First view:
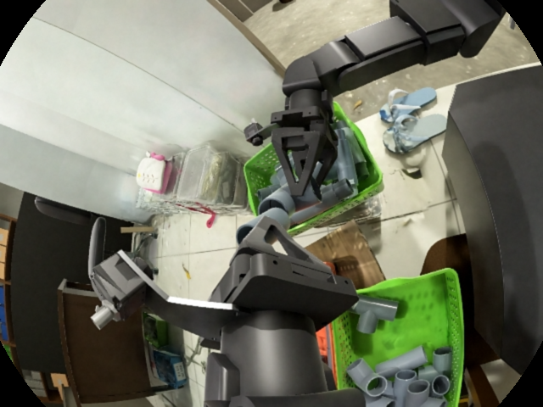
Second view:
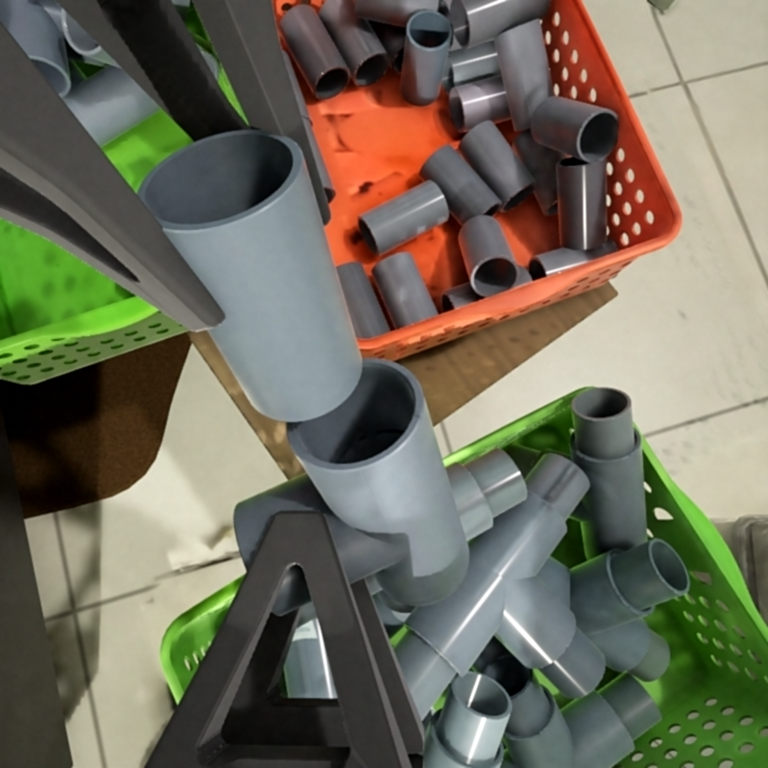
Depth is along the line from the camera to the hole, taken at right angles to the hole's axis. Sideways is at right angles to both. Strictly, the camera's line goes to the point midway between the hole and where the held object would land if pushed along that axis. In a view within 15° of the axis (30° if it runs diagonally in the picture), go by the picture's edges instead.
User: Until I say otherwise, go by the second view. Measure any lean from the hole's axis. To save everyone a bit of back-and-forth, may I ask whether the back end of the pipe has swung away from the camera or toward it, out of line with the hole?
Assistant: Toward
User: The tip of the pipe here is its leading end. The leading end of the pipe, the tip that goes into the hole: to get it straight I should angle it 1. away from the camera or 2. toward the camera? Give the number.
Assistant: 2
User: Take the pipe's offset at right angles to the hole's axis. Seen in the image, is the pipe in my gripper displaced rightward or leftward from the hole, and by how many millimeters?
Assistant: Leftward, 7.2 mm
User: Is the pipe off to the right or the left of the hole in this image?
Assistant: The left
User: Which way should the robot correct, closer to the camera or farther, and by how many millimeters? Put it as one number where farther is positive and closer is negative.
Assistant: -7.8 mm
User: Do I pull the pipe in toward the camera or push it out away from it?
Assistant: Pull it in toward the camera, 7.8 mm.
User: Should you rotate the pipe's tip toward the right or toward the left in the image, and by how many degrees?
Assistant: Toward the right, 3°
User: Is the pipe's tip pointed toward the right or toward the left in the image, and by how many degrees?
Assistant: Toward the left, 3°
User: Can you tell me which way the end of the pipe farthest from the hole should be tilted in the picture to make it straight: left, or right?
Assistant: Left
